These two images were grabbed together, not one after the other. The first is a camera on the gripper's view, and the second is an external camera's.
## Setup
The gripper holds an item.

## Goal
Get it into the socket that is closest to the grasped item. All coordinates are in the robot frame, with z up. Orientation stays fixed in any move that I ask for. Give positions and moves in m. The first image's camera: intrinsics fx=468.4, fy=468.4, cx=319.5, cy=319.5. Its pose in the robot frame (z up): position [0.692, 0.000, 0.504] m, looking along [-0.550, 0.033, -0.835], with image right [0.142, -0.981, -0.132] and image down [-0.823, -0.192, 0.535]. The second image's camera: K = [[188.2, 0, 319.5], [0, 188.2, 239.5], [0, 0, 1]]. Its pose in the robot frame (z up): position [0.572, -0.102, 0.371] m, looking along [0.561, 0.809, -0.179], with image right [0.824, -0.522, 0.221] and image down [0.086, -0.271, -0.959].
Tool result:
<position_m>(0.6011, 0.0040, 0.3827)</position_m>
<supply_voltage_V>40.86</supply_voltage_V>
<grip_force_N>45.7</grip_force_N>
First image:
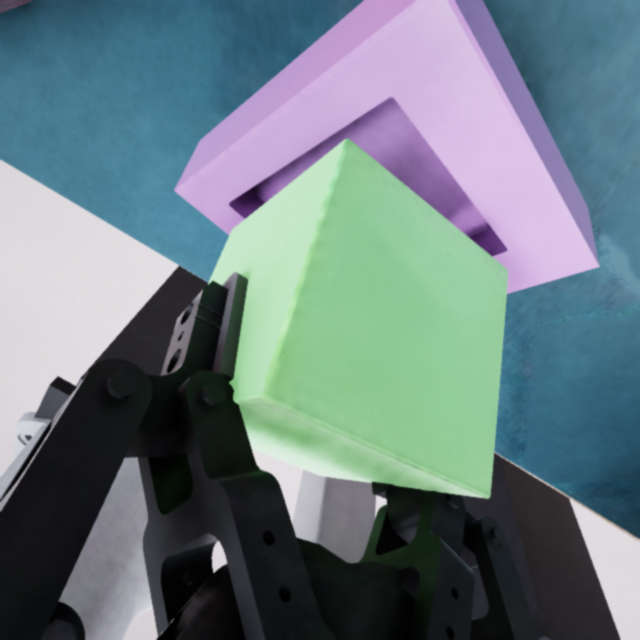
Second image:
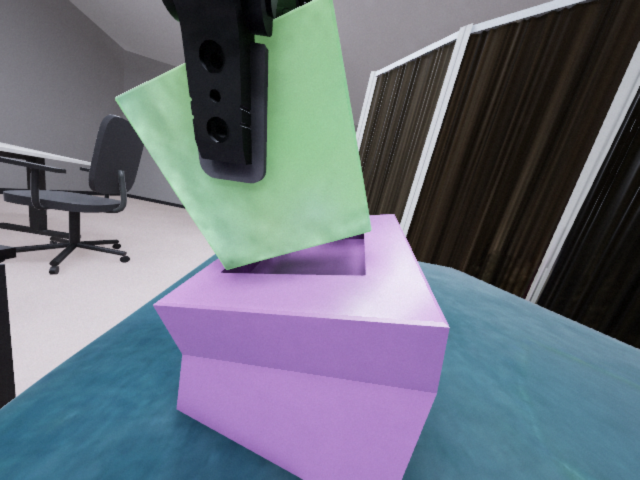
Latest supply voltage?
40.86 V
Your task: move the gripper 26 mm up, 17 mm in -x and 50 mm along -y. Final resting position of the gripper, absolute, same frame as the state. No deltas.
(0.5841, -0.0460, 0.4087)
